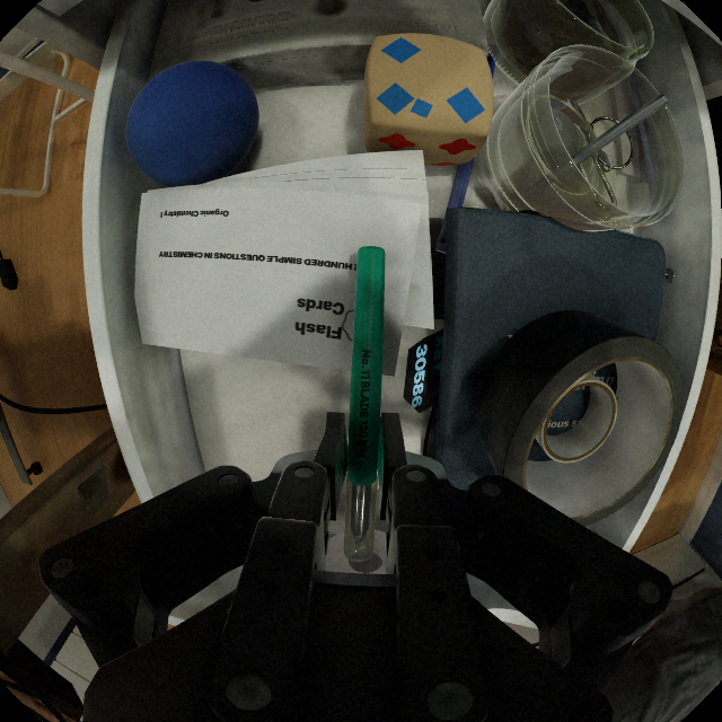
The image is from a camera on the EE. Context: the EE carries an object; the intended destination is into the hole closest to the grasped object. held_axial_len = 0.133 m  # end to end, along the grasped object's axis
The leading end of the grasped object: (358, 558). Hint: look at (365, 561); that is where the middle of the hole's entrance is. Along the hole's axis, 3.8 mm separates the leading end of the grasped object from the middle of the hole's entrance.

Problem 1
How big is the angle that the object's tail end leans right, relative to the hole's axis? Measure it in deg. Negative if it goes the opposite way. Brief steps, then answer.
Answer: Leading end at (358, 558)
50 mm back along its center line: (362, 466)
If it were straight, that would be at (363, 475)
The difference has a component of 1.4 px left
At about 2.61 px/mm, that's 1.4 / 2.61 = 0.5 mm
Its tail end leans asin(0.5 / 50) = 1° that way, so its leading end points right
Answer: -1

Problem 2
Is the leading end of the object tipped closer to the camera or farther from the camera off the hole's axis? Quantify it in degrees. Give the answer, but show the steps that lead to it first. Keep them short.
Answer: If it were straight, the object would be seen about 39° from end-on
It's seen about 47° from end-on
Its tail end leans 47 - 39 = 8° farther from the camera, so its leading end points closer to the camera
Answer: 8° closer

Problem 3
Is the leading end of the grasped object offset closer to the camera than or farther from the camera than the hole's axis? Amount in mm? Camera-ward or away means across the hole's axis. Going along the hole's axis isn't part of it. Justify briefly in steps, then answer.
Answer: Leading end at (358, 558), hole at (365, 561)
Gap along the axis ≈ 3.8 mm
Pushed straight in, it lands at (357, 563)
Its miss has a component of 2.6 px closer to the camera
Scale that way ≈ 1.58 px/mm
Offset = 2.6 / 1.58 = 1.6 mm
Answer: 1.6 mm closer

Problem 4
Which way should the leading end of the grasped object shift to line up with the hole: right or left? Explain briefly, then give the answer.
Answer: Leading end at (358, 558), hole at (365, 561)
Gap along the axis ≈ 3.8 mm
Pushed straight in, it lands at (357, 563)
Its miss has a component of 7.5 px left
Scale that way ≈ 2.14 px/mm
Offset = 7.5 / 2.14 = 3.5 mm
Answer: Right

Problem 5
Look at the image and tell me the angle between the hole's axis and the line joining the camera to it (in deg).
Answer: 39
